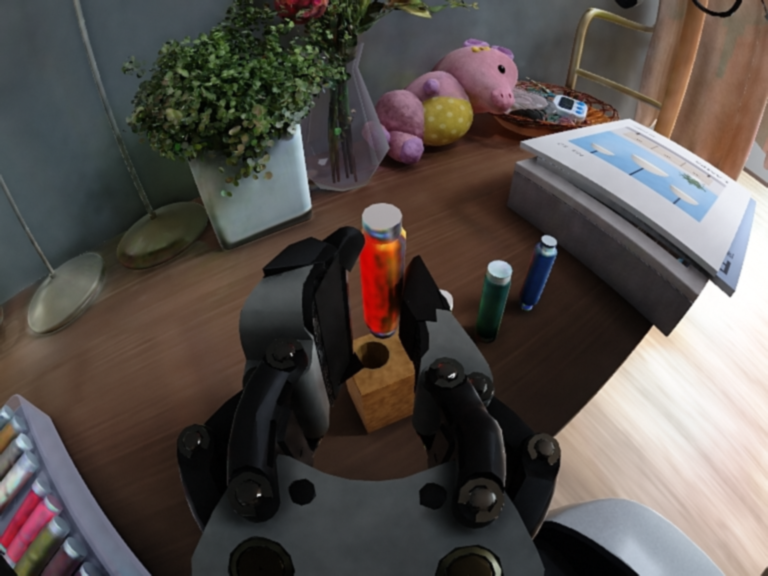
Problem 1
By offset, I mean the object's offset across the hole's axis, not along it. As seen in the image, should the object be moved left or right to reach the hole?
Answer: Left
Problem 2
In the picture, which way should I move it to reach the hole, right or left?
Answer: left
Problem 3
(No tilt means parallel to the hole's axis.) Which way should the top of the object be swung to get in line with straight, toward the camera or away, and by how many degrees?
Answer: Away from the camera, 5.7°
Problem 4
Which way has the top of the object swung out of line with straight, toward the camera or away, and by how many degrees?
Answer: Toward the camera, 5.7°
